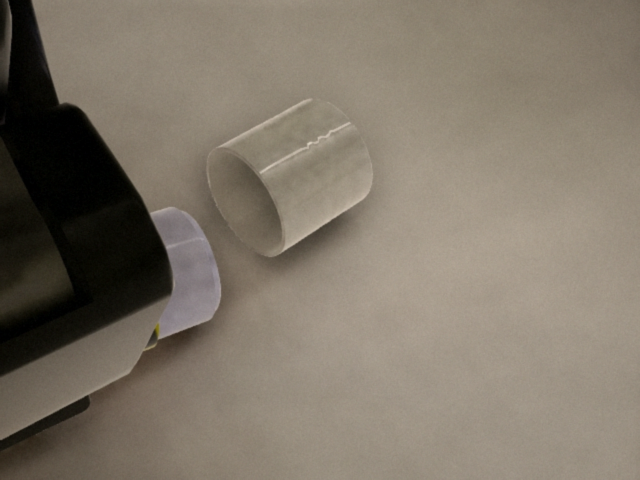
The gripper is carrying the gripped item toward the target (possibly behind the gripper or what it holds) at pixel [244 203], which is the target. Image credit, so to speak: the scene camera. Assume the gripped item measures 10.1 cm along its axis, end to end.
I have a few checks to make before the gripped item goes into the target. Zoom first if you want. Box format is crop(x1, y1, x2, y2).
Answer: crop(130, 110, 420, 400)
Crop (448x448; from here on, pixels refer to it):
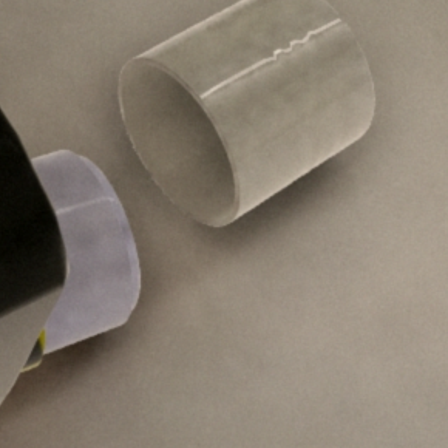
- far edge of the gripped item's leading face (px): [78, 247]
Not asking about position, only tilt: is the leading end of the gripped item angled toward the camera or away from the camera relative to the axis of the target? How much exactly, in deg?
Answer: toward, 1°
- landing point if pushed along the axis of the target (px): [197, 175]
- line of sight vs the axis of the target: 64°
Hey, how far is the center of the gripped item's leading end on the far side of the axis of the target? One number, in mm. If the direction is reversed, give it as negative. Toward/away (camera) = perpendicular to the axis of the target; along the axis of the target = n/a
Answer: -0.7
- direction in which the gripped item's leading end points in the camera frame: [0.83, -0.30, 0.47]
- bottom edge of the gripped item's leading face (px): [131, 312]
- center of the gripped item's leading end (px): [102, 233]
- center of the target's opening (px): [176, 144]
